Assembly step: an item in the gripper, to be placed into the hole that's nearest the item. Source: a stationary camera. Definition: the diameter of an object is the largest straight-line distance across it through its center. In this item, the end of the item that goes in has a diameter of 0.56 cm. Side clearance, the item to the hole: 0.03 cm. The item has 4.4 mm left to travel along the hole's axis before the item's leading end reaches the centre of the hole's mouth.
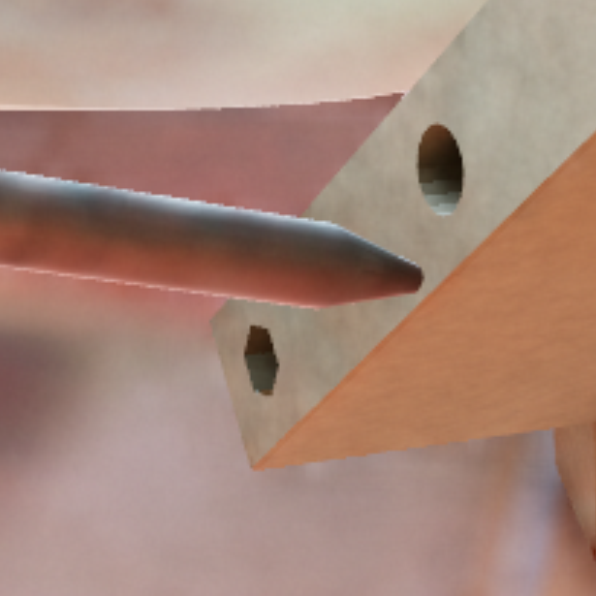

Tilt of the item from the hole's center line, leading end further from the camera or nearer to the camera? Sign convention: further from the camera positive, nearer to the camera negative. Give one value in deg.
+14

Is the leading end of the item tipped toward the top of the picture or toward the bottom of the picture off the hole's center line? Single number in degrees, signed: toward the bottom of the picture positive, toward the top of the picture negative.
+12

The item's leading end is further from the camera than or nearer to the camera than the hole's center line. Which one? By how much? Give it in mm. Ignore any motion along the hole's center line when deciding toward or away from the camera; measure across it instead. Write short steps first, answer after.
Leading end at (413, 279), hole at (440, 169)
Gap along the axis ≈ 4.4 mm
Pushed straight in, it lands at (471, 272)
Its miss has a component of 20.5 px nearer to the camera
Scale that way ≈ 7.43 px/mm
Offset = 20.5 / 7.43 = 2.8 mm
Answer: 2.8 mm nearer

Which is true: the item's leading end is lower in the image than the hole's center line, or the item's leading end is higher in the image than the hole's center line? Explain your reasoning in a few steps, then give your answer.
Leading end at (413, 279), hole at (440, 169)
Gap along the axis ≈ 4.4 mm
Pushed straight in, it lands at (471, 272)
Its miss has a component of 105.6 px toward the bottom of the picture
Scale that way ≈ 14.84 px/mm
Offset = 105.6 / 14.84 = 7.1 mm
Answer: lower
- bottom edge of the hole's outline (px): (444, 216)
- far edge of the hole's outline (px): (417, 172)
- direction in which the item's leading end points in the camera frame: [0.77, 0.13, 0.62]
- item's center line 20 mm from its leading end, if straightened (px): (137, 310)
